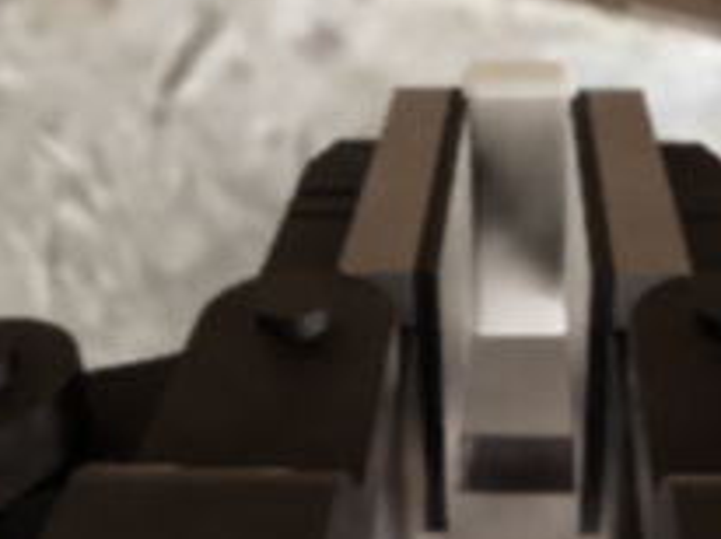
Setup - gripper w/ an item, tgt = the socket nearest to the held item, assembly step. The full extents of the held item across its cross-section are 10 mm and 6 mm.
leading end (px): (519, 322)
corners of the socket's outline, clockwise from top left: (459, 436), (588, 437), (592, 492), (454, 491)
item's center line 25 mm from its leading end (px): (519, 100)
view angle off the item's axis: 52 deg
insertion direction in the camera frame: [0.03, 0.85, 0.53]
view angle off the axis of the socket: 53 deg
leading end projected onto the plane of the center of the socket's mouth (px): (519, 413)
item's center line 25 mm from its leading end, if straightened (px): (519, 85)
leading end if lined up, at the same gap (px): (524, 369)

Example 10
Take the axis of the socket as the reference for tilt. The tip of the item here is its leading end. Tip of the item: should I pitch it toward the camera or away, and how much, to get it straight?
Toward, 8°

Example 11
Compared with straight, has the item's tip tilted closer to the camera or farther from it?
Farther from the camera.

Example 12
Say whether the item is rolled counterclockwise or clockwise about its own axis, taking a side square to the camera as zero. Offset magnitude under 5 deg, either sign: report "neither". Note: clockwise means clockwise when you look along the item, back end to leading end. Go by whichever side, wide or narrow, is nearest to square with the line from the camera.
neither

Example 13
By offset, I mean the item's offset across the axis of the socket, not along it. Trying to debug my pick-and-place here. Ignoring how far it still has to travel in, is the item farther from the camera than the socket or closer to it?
Farther

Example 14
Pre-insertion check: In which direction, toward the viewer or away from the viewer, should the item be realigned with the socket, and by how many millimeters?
Toward the viewer, 8.9 mm
